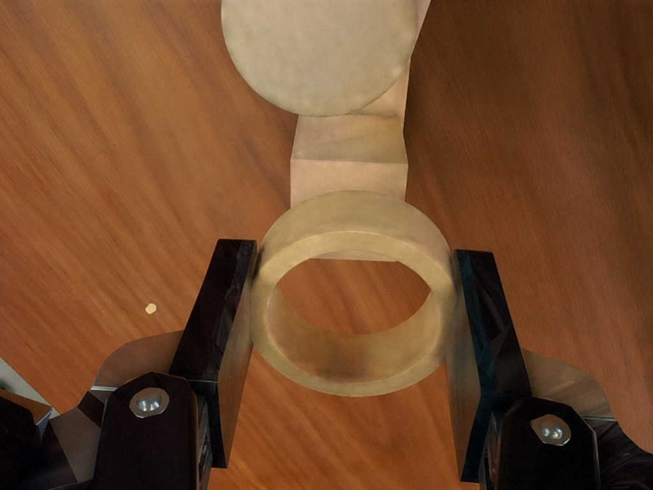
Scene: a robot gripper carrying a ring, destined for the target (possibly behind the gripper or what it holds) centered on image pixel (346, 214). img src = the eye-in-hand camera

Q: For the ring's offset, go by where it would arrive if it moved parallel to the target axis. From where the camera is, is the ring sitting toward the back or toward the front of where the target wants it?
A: front
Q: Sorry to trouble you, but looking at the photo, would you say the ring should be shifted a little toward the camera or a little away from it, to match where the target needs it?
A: away
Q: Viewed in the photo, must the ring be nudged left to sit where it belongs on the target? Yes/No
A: Yes
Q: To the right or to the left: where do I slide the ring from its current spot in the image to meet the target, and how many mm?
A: To the left, 1.8 mm
